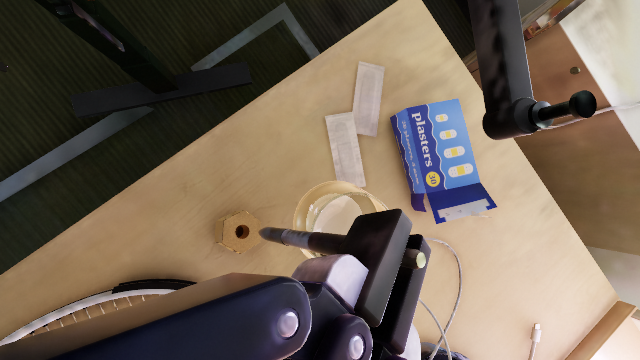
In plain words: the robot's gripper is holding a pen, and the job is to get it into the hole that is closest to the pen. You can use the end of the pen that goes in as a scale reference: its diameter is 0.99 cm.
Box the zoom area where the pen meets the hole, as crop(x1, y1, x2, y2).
crop(210, 170, 310, 270)
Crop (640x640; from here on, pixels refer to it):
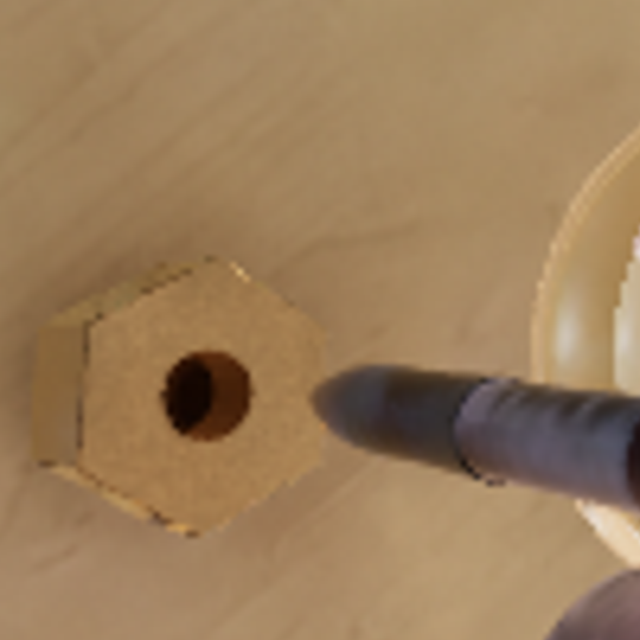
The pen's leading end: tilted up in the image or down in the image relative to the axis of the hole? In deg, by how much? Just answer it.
Up, 2 degrees
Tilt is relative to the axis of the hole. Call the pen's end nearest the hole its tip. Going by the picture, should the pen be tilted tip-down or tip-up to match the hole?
tip-down
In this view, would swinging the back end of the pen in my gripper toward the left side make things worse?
No
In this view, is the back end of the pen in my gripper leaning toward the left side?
No
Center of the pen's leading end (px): (313, 397)
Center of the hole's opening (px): (208, 395)
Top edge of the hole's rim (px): (210, 349)
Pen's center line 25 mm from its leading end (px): (395, 411)
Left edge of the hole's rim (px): (161, 395)
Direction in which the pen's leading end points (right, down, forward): [-0.54, 0.11, 0.83]
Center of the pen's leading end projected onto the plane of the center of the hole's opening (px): (183, 389)
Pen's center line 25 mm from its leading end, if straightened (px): (387, 401)
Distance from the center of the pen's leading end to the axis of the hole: 4 mm
